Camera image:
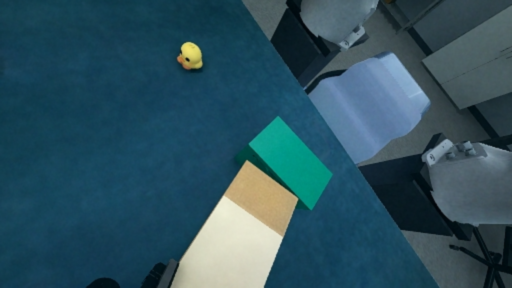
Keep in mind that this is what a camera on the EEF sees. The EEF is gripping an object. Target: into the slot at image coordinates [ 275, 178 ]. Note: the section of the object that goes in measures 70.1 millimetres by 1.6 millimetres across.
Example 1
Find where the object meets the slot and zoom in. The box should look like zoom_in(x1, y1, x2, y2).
zoom_in(140, 68, 360, 288)
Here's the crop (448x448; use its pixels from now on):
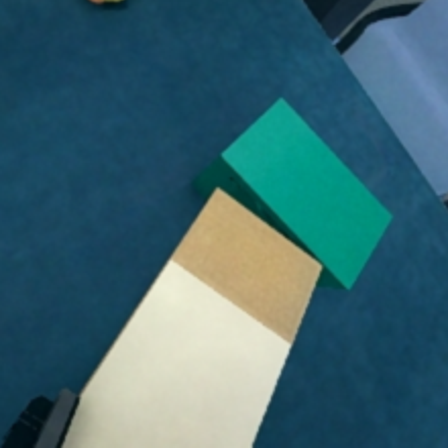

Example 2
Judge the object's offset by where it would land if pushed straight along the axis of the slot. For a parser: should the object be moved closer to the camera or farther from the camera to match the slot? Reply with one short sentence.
It should be moved farther from the camera.

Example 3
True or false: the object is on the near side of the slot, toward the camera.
True

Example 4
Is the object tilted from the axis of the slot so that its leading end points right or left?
left
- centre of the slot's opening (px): (275, 224)
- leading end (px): (271, 226)
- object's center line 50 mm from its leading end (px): (221, 318)
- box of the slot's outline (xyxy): [229, 176, 322, 271]
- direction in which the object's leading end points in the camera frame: [0.49, -0.70, 0.52]
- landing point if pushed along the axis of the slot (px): (279, 216)
